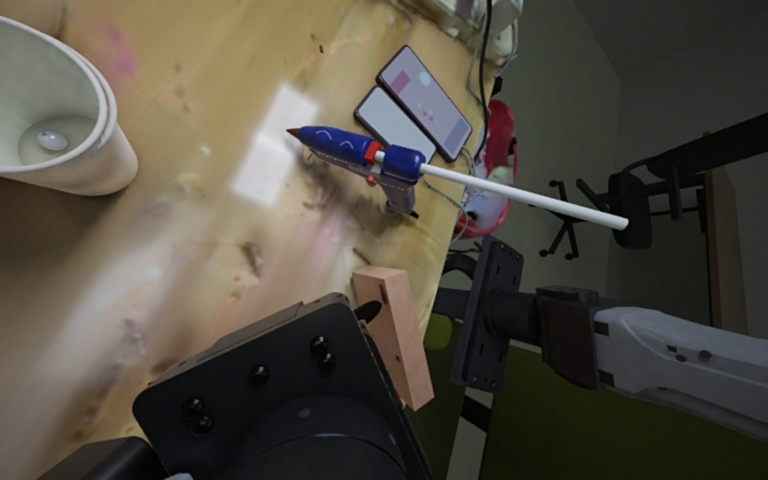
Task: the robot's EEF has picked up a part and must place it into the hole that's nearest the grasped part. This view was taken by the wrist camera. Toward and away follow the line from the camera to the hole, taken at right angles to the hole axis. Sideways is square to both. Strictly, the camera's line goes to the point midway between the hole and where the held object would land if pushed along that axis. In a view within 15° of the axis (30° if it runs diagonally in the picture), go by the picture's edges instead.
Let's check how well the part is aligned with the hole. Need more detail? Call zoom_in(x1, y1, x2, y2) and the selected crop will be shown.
zoom_in(330, 250, 430, 350)
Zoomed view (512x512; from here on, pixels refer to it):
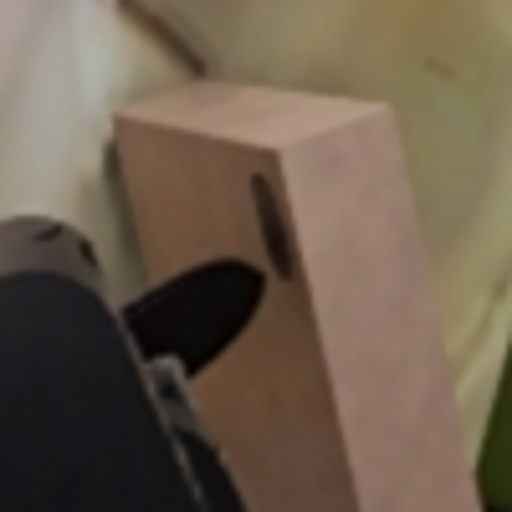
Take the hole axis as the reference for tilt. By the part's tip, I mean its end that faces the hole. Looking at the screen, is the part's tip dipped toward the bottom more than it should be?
No
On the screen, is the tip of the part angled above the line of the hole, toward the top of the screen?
Yes
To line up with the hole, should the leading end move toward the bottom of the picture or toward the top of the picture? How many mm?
up, 5.9 mm
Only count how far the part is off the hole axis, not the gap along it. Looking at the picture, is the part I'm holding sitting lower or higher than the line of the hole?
lower
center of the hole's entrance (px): (271, 227)
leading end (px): (257, 273)
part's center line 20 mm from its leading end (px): (158, 340)
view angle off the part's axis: 66 degrees
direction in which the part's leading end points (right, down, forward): [0.76, -0.37, 0.53]
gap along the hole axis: 4.7 mm
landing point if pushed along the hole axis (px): (282, 263)
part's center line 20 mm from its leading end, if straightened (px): (148, 321)
